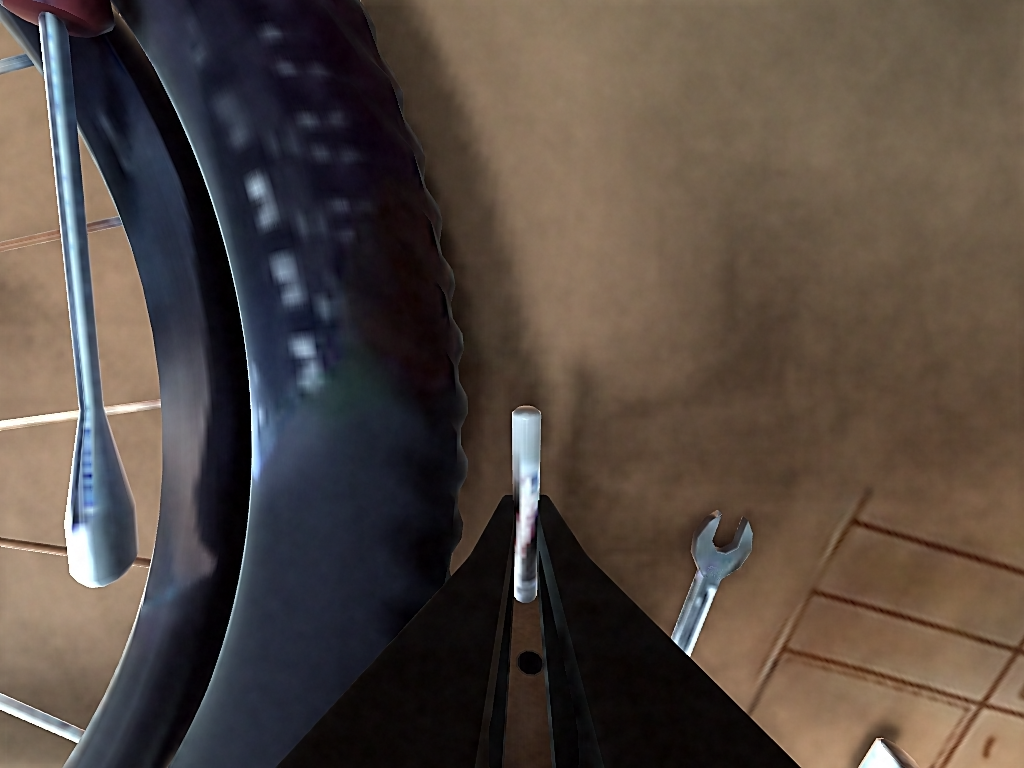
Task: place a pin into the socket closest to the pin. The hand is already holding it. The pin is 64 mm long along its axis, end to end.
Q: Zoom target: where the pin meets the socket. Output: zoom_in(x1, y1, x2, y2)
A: zoom_in(390, 430, 640, 680)
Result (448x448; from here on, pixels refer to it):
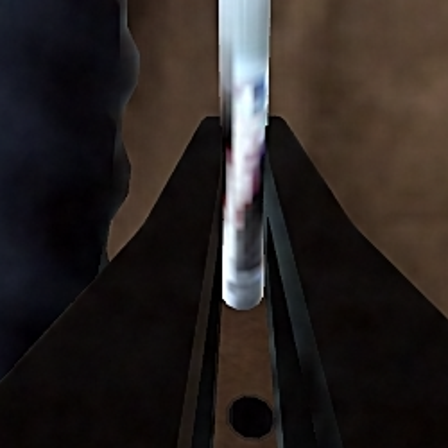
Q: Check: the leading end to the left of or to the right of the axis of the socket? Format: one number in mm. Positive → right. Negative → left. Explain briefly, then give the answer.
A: Leading end at (242, 294), socket at (251, 416)
Gap along the axis ≈ 22.7 mm
Pushed straight in, it lands at (233, 405)
Its miss has a component of 18.8 px left
Scale that way ≈ 5.62 px/mm
Offset = 18.8 / 5.62 = 3.3 mm
So: -3.3
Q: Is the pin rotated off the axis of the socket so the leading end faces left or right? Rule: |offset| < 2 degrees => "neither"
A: Right
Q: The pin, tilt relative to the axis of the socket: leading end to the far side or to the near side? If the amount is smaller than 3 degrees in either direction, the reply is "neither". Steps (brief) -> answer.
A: If it were straight, the pin would be seen about 51° from end-on
It's seen about 39° from end-on
Its rear end leans 51 - 39 = 12° to the near side, so its leading end points to the far side
So: Far side
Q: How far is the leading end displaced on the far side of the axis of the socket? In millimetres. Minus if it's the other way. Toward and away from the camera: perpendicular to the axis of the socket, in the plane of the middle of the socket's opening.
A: 1.6
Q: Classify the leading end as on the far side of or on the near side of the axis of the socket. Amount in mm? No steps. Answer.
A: 1.6 mm to the far side
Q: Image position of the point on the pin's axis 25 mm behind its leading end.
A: (243, 182)
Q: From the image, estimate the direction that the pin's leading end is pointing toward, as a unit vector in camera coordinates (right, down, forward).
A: [0.01, 0.93, 0.36]
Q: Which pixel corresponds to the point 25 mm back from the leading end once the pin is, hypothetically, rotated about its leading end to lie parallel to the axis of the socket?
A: (252, 163)
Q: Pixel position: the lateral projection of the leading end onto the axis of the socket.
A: (260, 304)
